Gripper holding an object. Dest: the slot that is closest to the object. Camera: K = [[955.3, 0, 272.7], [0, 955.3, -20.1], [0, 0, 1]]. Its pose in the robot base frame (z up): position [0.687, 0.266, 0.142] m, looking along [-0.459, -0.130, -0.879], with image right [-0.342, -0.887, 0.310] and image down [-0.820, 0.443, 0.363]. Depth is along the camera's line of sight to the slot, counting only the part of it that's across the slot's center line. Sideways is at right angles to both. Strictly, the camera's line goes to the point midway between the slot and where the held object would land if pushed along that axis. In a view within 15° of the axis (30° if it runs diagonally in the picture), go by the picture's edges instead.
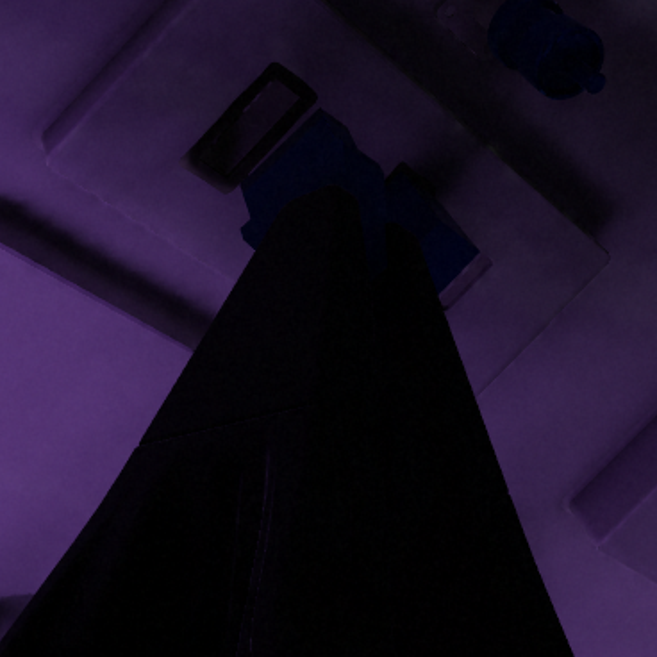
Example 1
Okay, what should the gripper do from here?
Swing the object's tail end 7° to the right and 5° nearer to the camera, pivoting on its leading end. Roll it 2° clockwise, as seen from its tail end. Move the object 3.7 mm to the left and 2.3 mm further from the camera. Then slide it straight in.
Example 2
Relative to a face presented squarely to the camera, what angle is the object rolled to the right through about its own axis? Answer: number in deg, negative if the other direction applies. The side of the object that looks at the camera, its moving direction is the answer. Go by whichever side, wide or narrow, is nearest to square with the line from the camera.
-27
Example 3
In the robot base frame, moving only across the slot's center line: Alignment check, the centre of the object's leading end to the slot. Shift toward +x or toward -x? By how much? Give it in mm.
-x, 2.7 mm
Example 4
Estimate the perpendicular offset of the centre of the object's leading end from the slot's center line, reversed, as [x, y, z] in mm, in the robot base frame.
[-2.7, 3.5, 0.0]
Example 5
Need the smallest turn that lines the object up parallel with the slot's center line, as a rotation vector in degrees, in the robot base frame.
[6, 5, 0]
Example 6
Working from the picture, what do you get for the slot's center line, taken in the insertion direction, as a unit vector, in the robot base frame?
[0.00, 0.00, -1.00]
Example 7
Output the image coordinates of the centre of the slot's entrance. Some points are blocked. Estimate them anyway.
(250, 128)
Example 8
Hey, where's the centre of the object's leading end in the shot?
(292, 155)
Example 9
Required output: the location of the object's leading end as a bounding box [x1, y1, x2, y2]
[238, 107, 347, 202]
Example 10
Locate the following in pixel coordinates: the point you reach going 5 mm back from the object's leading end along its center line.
(301, 176)
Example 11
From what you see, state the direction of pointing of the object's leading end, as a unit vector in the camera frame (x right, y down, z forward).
[-0.24, -0.48, 0.84]
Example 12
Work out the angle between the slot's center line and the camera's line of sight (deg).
35°
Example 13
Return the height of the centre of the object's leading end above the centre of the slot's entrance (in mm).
15.7 mm
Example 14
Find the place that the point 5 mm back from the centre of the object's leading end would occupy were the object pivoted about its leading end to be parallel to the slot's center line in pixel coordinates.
(303, 172)
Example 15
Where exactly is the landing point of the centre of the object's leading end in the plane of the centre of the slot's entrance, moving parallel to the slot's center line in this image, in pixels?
(262, 107)
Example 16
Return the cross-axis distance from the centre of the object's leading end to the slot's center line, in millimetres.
4.4 mm
